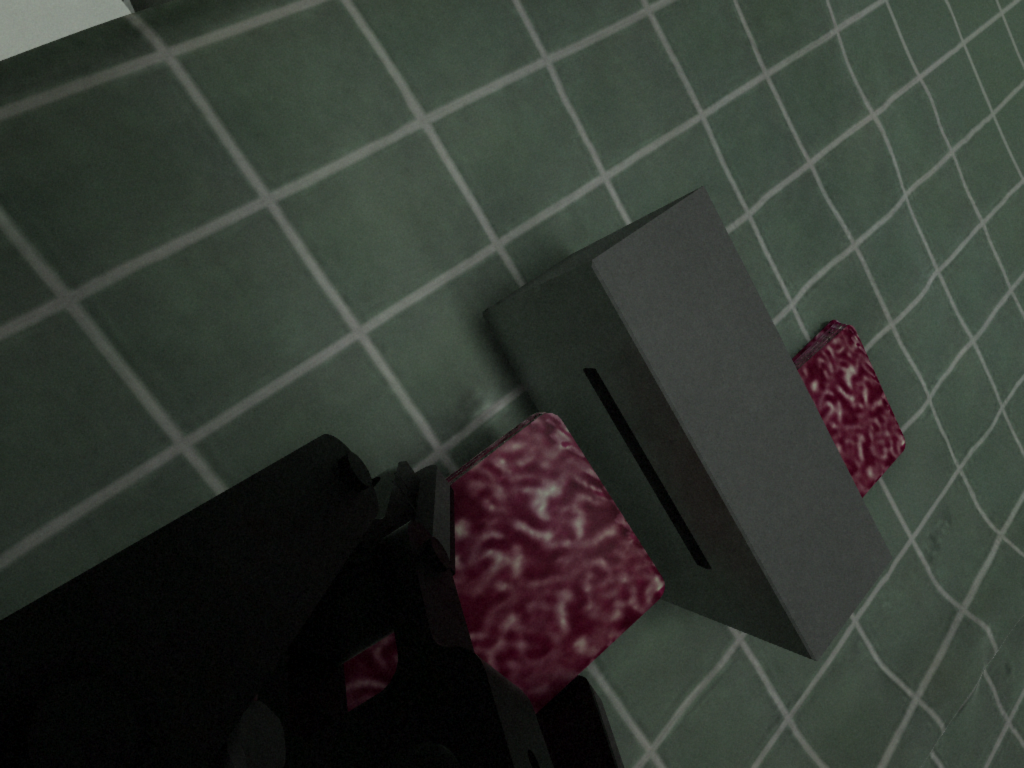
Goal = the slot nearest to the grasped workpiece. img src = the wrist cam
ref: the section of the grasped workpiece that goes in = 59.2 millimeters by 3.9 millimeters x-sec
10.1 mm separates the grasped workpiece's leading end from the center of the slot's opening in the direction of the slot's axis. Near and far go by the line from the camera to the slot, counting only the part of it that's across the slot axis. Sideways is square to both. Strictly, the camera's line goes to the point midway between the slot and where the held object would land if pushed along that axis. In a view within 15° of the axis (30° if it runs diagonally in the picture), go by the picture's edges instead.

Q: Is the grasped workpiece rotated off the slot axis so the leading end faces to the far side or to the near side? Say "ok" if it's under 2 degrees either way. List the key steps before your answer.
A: If it were straight, the grasped workpiece would be seen about 66° from end-on
It's seen about 75° from end-on
Its rear end leans 75 - 66 = 9° to the far side, so its leading end points to the near side
Answer: Near side
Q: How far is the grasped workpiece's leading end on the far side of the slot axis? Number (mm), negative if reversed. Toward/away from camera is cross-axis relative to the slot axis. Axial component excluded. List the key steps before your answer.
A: Leading end at [612, 500], slot at [649, 472]
Gap along the axis ≈ 10.1 mm
Pushed straight in, it lands at [639, 475]
Its miss has a component of 9.7 px to the far side
Scale that way ≈ 1.87 px/mm
Offset = 9.7 / 1.87 = 5.2 mm
Answer: 5.2
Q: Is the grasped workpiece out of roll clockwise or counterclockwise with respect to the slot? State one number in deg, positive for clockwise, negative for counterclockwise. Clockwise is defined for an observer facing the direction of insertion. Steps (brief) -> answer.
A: Across its leading end, its midline runs from [555, 410] to [663, 582]
Matched to the slot, that would run from [553, 409] to [666, 584]
So it's rolled about 3° clockwise
Answer: 3
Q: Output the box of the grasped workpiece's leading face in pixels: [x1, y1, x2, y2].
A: [551, 408, 667, 584]
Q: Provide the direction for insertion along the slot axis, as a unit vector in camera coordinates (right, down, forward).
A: [0.74, -0.54, 0.40]
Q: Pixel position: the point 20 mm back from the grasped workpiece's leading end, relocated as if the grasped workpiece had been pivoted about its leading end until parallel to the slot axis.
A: [554, 554]
